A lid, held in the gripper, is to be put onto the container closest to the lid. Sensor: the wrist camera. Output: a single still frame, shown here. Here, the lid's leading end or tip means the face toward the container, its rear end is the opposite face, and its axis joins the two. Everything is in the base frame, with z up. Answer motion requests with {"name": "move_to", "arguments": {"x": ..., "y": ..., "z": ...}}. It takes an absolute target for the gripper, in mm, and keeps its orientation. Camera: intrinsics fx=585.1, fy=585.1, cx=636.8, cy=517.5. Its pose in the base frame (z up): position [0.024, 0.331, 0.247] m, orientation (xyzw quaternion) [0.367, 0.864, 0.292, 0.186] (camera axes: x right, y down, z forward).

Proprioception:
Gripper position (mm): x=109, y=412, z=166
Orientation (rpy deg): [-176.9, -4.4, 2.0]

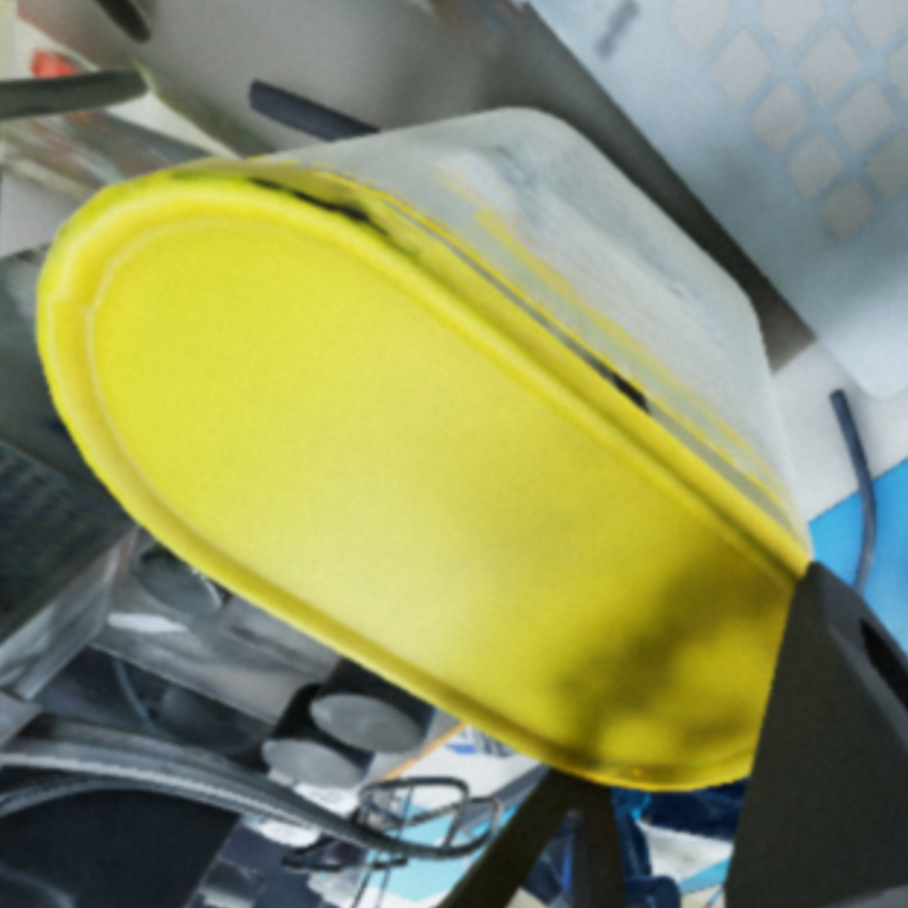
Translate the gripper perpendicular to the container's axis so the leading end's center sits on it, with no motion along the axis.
{"name": "move_to", "arguments": {"x": 108, "y": 411, "z": 166}}
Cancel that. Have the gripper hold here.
{"name": "move_to", "arguments": {"x": 109, "y": 412, "z": 166}}
